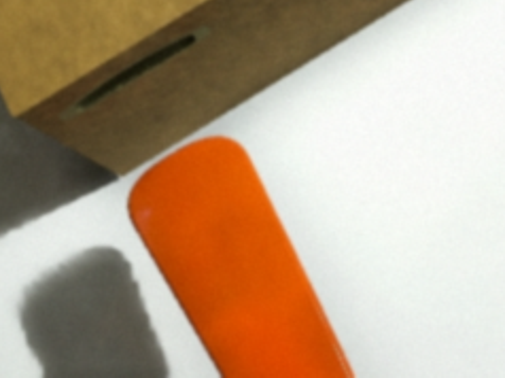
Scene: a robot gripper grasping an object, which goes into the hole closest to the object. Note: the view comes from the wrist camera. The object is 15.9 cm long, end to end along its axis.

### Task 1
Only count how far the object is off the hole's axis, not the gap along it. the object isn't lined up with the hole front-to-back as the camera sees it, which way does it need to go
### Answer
forward, toward the camera

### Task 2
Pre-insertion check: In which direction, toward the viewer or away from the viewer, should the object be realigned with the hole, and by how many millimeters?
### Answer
Toward the viewer, 11 mm

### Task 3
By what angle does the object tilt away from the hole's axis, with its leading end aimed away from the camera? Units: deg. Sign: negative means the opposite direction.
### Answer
0

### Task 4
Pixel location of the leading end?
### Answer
[172, 153]

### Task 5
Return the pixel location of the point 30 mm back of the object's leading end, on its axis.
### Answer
[257, 315]

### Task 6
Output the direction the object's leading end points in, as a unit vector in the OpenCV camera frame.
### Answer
[-0.47, -0.79, 0.39]

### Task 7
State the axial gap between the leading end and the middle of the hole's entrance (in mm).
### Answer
13 mm

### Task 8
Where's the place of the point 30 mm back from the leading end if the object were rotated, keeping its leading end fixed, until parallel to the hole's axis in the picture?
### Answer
[259, 314]

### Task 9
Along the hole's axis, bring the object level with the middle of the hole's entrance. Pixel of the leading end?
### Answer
[138, 93]
